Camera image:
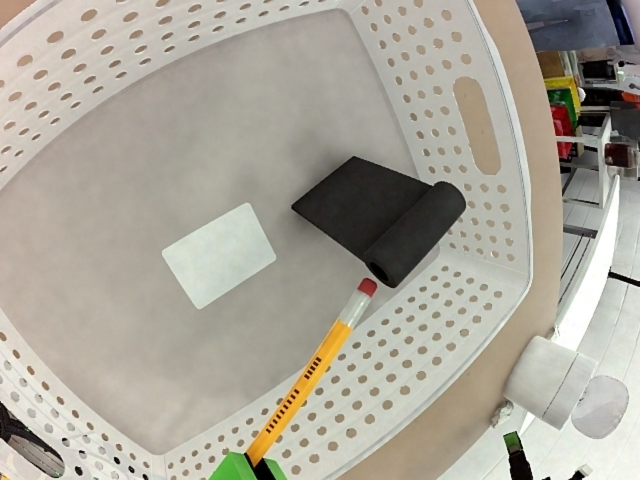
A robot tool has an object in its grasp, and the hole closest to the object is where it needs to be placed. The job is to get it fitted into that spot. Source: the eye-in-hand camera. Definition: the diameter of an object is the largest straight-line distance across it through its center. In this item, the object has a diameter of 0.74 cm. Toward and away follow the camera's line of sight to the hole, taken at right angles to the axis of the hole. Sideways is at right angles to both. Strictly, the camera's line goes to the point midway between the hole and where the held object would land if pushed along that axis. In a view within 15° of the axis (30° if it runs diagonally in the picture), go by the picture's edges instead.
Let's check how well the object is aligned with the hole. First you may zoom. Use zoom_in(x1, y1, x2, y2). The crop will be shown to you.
zoom_in(300, 210, 430, 340)
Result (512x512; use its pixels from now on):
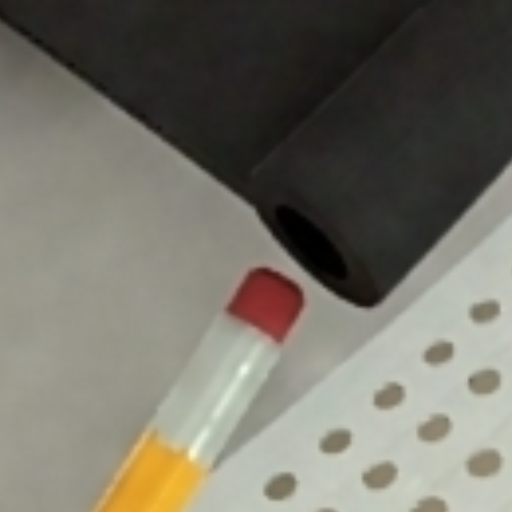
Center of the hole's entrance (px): [311, 243]
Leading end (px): [282, 279]
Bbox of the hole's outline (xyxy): [275, 205, 348, 279]
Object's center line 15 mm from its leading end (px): [203, 408]
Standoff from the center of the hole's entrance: 3 mm
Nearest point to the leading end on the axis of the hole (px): [287, 266]
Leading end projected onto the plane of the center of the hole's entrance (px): [305, 256]
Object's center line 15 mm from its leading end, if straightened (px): [173, 383]
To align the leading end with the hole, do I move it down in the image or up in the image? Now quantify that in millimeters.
1 mm up
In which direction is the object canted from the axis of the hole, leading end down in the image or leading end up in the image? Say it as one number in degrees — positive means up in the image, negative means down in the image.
15
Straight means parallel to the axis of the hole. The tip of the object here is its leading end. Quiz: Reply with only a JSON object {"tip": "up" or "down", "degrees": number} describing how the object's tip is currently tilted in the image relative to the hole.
{"tip": "up", "degrees": 15}
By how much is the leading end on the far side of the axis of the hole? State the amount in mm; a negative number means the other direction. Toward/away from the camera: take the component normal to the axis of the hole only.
5
